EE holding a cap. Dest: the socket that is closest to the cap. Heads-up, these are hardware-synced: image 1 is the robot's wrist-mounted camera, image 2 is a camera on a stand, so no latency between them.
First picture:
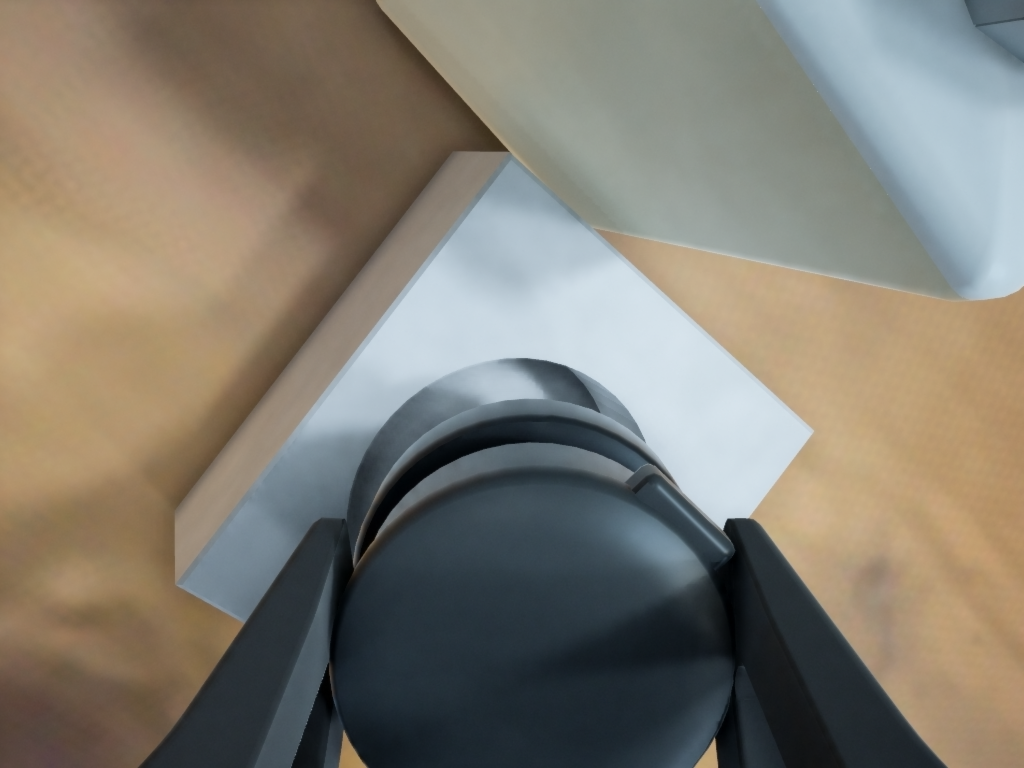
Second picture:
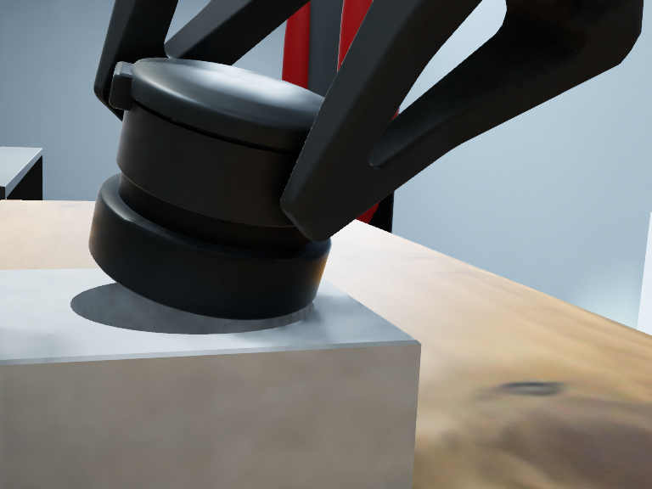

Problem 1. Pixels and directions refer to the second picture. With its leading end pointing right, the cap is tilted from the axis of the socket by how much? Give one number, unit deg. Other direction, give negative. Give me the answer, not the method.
-11
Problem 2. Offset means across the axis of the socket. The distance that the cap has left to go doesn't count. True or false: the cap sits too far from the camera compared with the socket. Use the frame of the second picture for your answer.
True
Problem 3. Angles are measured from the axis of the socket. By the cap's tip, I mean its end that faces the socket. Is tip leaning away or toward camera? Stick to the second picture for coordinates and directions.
away
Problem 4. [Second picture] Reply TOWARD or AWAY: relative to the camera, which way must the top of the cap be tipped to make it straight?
AWAY
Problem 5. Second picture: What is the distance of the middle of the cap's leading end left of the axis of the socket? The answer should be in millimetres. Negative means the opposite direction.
-1.8
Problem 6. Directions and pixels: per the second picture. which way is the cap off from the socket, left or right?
right
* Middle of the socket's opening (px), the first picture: (508, 512)
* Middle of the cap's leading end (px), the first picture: (528, 552)
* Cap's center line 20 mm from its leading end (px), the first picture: (538, 615)
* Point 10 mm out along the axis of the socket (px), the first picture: (533, 539)
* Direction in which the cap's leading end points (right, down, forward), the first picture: [-0.05, -0.19, 0.98]
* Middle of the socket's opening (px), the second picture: (195, 301)
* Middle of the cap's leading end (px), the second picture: (205, 265)
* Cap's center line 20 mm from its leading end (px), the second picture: (227, 168)
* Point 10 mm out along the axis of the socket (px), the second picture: (196, 249)
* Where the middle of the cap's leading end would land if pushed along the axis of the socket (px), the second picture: (204, 297)
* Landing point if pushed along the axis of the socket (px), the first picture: (512, 534)
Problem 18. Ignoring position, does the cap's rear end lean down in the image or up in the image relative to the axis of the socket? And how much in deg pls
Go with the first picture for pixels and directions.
3° up
